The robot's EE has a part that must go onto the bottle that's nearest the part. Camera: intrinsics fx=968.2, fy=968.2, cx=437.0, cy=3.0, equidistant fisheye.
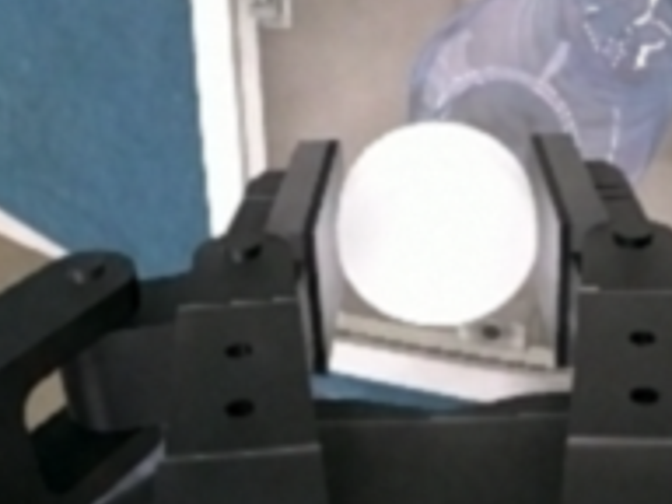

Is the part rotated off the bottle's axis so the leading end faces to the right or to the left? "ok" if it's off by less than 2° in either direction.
left
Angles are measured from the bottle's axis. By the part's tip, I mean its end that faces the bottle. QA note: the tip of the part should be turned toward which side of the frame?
Right
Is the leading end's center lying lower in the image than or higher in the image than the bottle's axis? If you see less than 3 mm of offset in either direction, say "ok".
ok
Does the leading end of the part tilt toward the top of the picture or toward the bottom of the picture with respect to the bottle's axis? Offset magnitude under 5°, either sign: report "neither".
neither
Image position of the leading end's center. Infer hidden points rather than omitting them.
[436, 212]
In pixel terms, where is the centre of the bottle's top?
[501, 143]
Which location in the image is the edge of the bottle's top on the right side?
[579, 152]
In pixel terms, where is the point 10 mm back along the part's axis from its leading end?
[437, 239]
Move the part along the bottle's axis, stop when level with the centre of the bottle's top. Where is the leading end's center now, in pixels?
[503, 145]
